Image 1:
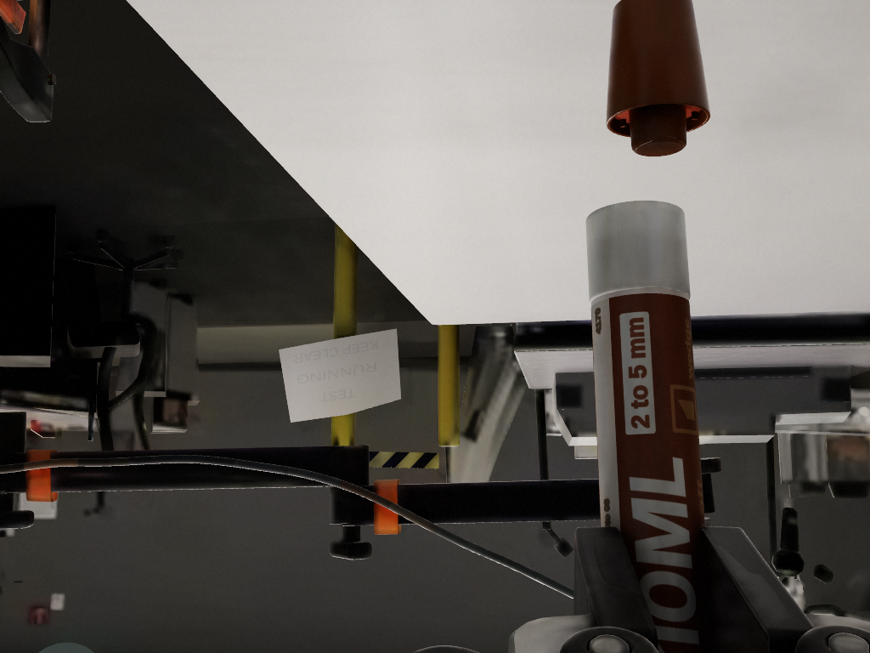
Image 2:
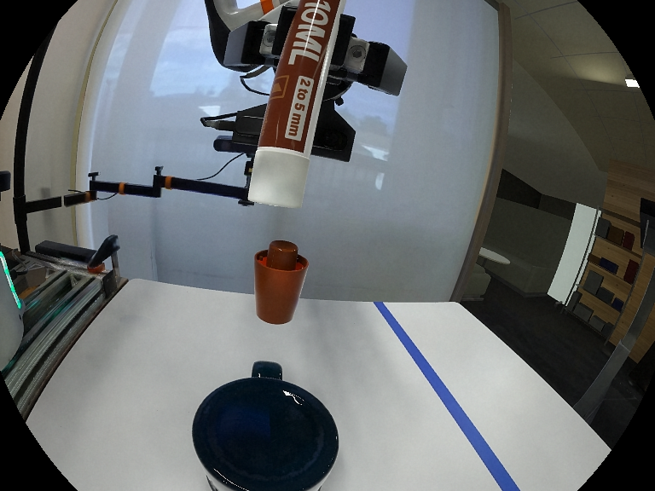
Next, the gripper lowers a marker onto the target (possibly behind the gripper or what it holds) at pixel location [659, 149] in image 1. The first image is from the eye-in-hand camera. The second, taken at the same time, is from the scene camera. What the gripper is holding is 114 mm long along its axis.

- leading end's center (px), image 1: (634, 217)
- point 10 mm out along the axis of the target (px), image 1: (661, 201)
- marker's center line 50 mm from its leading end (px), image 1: (650, 493)
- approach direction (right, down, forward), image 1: [-0.01, -0.99, 0.15]
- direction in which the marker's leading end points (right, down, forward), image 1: [-0.01, -0.97, 0.24]
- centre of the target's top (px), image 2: (283, 244)
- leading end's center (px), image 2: (274, 203)
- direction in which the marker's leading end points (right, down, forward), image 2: [-0.18, 0.96, 0.21]
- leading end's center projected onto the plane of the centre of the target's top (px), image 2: (269, 241)
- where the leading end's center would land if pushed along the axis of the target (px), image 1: (631, 148)
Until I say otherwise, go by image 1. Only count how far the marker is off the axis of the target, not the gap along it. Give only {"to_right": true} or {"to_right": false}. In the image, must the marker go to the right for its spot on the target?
{"to_right": true}
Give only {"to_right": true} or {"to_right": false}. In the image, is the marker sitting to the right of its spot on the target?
{"to_right": false}
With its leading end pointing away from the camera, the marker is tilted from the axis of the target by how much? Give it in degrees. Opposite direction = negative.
5.2
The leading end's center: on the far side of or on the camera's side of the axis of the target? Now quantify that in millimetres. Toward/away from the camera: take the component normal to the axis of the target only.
camera's side, 2 mm
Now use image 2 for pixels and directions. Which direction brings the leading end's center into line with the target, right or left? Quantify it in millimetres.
right, 5 mm
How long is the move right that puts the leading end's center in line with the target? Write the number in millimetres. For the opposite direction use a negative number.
5
